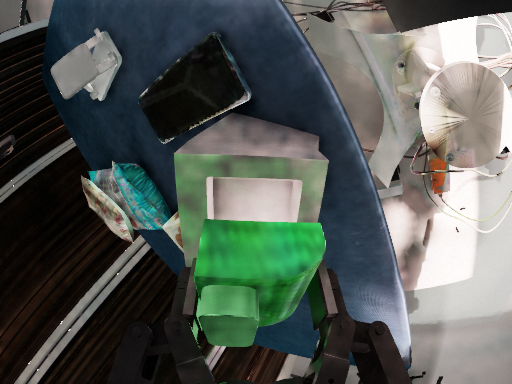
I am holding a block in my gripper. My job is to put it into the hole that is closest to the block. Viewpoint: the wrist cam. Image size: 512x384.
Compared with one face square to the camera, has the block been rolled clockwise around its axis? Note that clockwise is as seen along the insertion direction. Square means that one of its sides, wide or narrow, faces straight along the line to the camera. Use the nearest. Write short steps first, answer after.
Across its leading end, its midline runs from (208, 255) to (307, 257)
Square to the camera, that would run from (208, 257) to (308, 255)
So it's rolled about 6° clockwise
Final answer: Yes
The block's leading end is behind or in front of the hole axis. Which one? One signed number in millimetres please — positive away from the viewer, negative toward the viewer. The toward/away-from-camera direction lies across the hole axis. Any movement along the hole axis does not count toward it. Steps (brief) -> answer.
Leading end at (258, 257), hole at (252, 223)
Gap along the axis ≈ 33.0 mm
Pushed straight in, it lands at (256, 228)
Its miss has a component of 4.7 px away from the viewer
Scale that way ≈ 1.15 px/mm
Offset = 4.7 / 1.15 = 4.1 mm
Final answer: 4.1
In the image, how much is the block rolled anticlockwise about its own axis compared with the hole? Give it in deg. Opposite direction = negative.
-1
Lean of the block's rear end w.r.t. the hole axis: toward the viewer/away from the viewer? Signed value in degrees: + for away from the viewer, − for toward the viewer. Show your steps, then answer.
If it were straight, the block would be seen about 40° from end-on
It's seen about 55° from end-on
Its rear end leans 55 - 40 = 15° away from the viewer, so its leading end points toward the viewer
Final answer: 15
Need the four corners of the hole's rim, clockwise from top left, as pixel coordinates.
(206, 176), (303, 180), (290, 261), (210, 259)
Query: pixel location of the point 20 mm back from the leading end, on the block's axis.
(259, 286)
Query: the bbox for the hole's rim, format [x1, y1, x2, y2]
[206, 176, 303, 261]
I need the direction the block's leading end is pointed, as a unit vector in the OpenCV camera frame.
[-0.02, -0.63, 0.77]
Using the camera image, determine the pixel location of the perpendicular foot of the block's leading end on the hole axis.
(253, 252)
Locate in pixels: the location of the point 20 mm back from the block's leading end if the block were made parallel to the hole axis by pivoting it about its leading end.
(259, 280)
